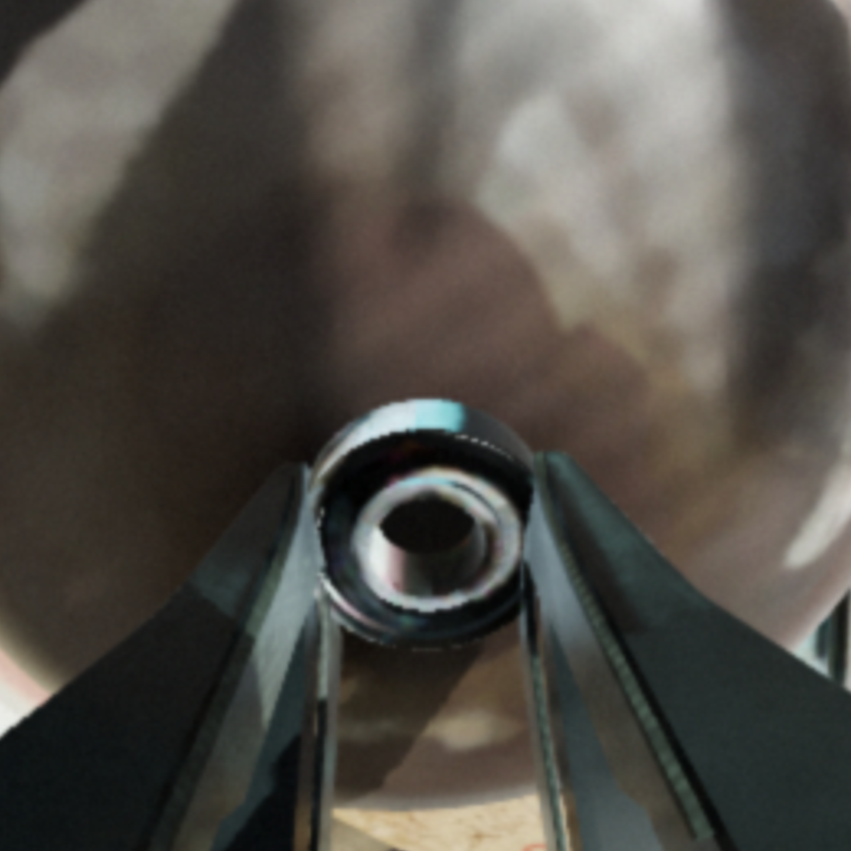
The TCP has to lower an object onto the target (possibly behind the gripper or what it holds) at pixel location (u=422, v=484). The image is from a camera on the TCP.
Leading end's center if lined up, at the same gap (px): (423, 500)
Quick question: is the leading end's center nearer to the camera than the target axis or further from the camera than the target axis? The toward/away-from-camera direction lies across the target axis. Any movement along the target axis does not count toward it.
Further
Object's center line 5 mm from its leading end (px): (426, 530)
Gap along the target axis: 3.6 mm
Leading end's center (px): (425, 510)
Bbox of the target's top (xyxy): [106, 163, 730, 708]
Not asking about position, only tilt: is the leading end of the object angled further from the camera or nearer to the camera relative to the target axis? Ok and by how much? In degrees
5° further
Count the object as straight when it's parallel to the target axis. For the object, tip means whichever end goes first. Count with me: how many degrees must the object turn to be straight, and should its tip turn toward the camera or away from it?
5 degrees, toward the camera.
